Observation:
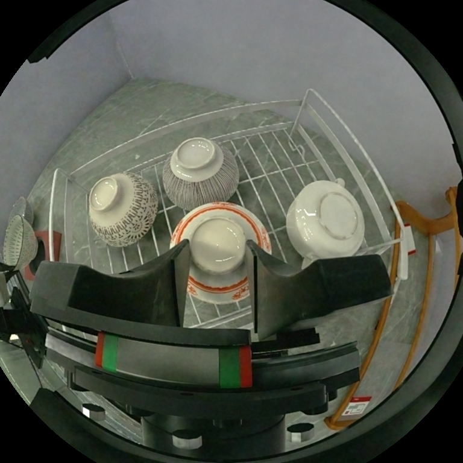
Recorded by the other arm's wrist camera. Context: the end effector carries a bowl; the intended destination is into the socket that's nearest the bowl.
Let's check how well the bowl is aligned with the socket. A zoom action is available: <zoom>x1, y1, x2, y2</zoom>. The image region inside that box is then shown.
<zoom>0, 200, 100, 300</zoom>
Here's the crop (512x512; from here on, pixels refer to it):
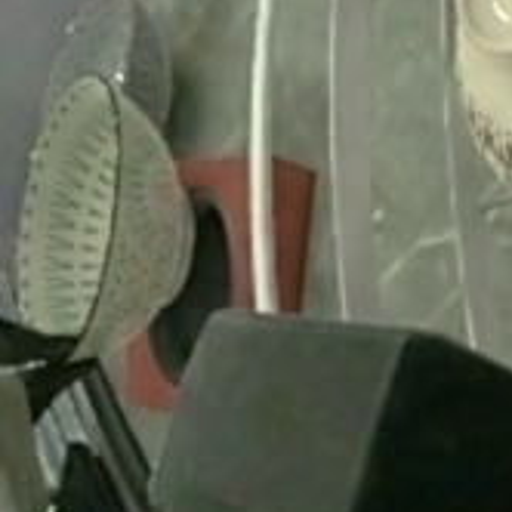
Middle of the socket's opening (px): x=186, y=286
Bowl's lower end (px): x=167, y=245
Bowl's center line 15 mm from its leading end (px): x=142, y=238
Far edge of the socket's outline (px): x=149, y=275
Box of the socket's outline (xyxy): [148, 194, 230, 379]
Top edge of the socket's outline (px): x=200, y=194
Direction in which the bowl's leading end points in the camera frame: [-0.02, 0.24, 0.97]
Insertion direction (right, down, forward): [-0.02, 0.25, 0.97]
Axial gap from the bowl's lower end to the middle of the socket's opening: 7 mm
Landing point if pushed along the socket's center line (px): x=178, y=248
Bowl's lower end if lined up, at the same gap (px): x=175, y=283
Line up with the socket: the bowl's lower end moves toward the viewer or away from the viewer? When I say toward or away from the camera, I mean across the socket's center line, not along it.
Toward
